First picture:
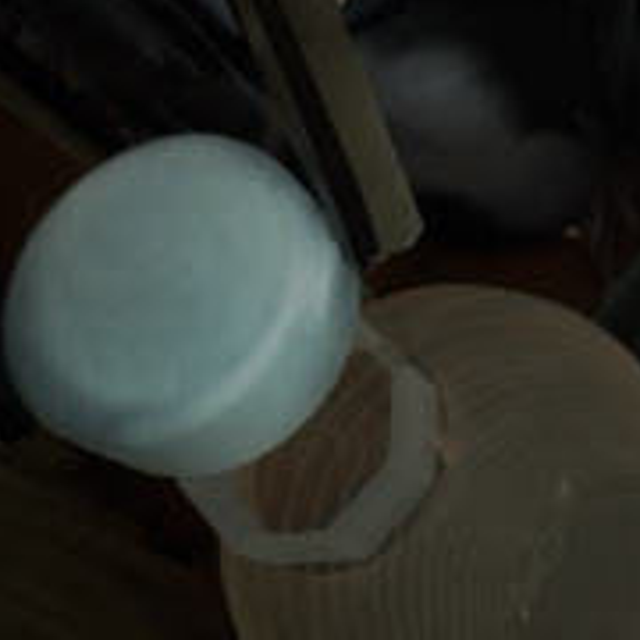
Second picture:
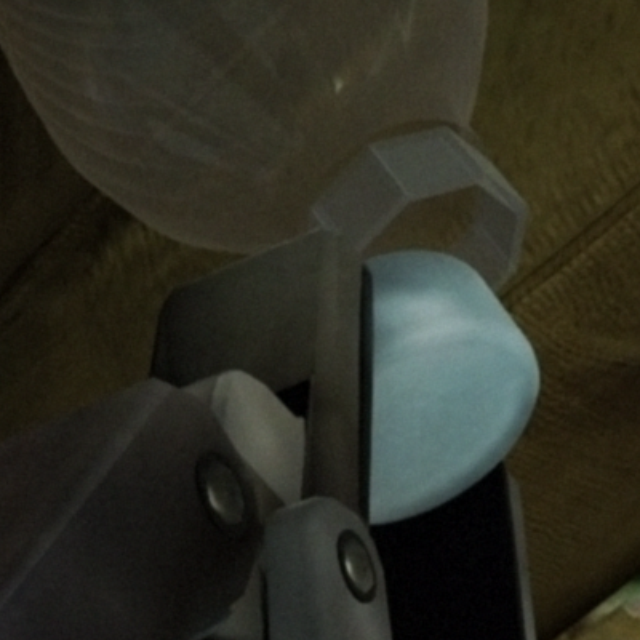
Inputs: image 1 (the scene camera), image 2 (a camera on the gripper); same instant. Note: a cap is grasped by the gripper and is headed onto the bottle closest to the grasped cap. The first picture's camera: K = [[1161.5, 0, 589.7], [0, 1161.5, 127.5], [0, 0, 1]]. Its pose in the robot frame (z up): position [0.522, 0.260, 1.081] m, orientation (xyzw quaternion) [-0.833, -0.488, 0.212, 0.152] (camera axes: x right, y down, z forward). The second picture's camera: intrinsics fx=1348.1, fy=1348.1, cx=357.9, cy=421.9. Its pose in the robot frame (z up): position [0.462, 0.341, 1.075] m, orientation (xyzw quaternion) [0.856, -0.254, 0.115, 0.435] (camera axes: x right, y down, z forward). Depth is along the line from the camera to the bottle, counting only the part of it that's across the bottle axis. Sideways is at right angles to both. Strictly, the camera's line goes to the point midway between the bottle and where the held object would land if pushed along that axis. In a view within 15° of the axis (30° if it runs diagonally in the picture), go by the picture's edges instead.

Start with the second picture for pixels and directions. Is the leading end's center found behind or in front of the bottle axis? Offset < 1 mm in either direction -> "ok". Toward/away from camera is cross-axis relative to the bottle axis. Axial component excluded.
Behind

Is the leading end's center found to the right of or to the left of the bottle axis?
Left
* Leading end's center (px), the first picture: (217, 323)
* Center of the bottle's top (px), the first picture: (291, 423)
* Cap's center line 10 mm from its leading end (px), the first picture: (164, 286)
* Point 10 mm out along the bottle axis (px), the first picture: (243, 396)
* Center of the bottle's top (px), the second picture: (434, 265)
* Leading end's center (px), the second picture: (370, 355)
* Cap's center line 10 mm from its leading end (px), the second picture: (409, 417)
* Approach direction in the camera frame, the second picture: [-0.42, -0.69, 0.60]
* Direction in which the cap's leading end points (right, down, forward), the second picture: [-0.41, -0.69, 0.60]
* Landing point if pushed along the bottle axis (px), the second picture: (355, 332)
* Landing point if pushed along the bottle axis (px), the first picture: (236, 335)
